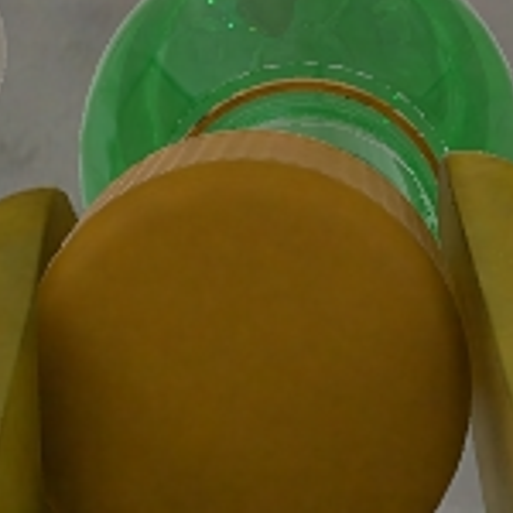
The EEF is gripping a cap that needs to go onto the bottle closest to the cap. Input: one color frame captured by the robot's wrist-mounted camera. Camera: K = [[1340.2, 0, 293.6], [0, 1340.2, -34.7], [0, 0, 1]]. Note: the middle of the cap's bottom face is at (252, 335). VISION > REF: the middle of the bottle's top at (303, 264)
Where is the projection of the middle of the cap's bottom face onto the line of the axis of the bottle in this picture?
(304, 341)
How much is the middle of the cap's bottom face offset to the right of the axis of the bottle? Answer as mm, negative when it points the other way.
-3.8
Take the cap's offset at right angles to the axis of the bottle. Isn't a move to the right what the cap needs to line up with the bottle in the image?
Yes
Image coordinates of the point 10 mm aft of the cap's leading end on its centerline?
(244, 379)
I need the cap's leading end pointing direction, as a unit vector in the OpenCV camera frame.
[0.02, -0.01, 1.00]
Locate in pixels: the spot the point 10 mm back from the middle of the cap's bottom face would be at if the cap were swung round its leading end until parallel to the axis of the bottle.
(246, 382)
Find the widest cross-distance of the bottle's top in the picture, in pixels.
282
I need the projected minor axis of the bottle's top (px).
274
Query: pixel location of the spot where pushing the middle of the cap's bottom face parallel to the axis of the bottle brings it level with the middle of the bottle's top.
(261, 259)
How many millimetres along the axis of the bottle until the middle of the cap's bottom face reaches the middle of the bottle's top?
Hard to tell from nearly end-on: about 12 to 25 mm. A side view would settle it.
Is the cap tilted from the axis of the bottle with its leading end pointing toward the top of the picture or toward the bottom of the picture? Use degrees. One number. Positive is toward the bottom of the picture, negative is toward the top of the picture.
1.1
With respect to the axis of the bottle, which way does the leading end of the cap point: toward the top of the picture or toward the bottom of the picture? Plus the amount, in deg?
1.1° down
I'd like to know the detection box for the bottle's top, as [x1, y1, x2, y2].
[164, 126, 442, 400]
